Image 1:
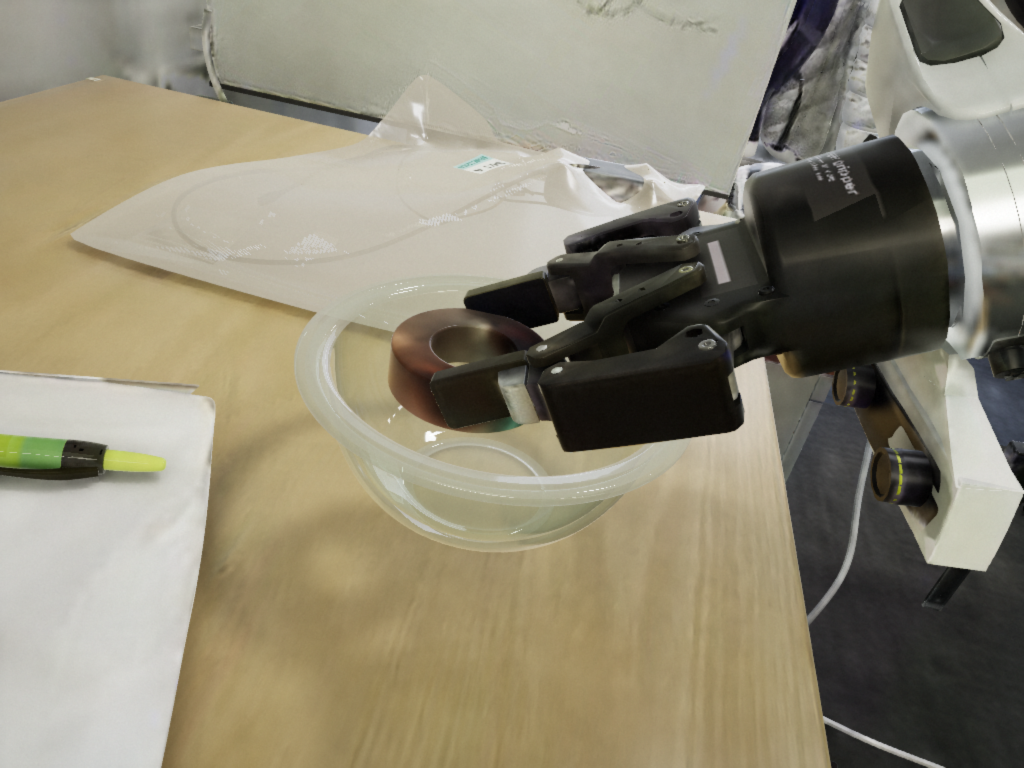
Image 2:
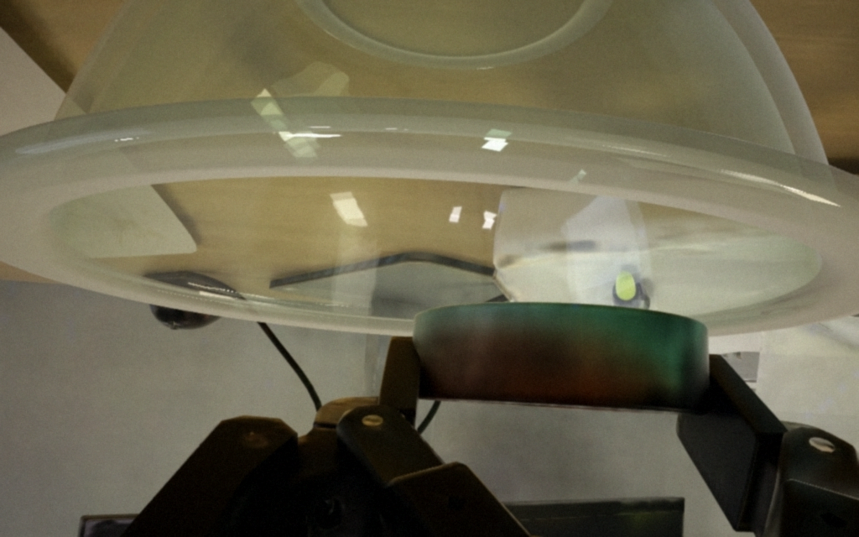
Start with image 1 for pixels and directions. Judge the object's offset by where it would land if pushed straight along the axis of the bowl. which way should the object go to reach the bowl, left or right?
right
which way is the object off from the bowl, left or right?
left
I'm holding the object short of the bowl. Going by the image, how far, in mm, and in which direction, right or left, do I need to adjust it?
12 mm, right
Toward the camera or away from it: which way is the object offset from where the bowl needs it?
Toward
